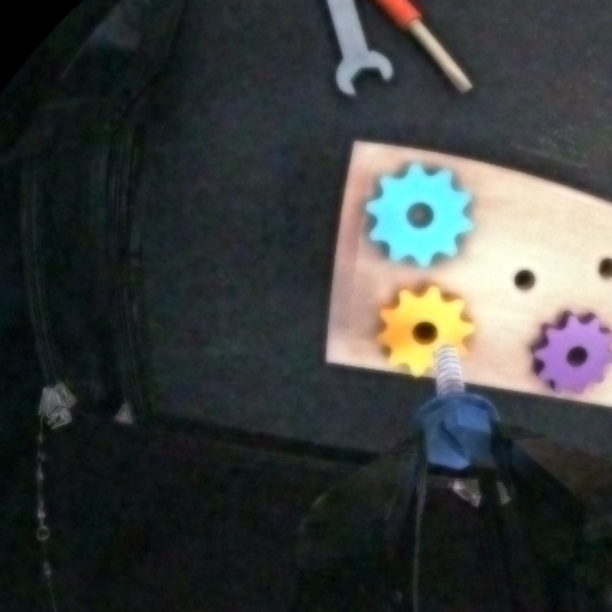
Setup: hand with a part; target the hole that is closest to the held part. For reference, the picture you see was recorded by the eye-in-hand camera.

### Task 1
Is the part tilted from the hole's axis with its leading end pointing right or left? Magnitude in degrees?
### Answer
1° left
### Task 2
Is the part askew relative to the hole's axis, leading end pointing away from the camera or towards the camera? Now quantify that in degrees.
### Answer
14° towards
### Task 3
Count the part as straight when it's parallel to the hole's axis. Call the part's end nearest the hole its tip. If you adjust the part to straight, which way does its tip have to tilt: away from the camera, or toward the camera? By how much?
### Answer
Away from the camera, 14 degrees
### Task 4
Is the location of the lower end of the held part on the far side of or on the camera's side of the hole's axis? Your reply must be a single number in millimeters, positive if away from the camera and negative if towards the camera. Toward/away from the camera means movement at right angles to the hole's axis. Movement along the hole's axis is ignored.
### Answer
1.1
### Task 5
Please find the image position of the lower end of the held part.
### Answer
(444, 352)
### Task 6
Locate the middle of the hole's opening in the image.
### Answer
(425, 333)
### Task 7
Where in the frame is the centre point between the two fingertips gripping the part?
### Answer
(457, 433)
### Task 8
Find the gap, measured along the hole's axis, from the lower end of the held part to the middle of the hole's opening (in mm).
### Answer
24.2
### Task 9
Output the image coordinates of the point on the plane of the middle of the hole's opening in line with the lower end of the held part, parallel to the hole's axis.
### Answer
(442, 334)
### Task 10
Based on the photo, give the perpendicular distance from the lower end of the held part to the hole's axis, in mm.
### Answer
9.2
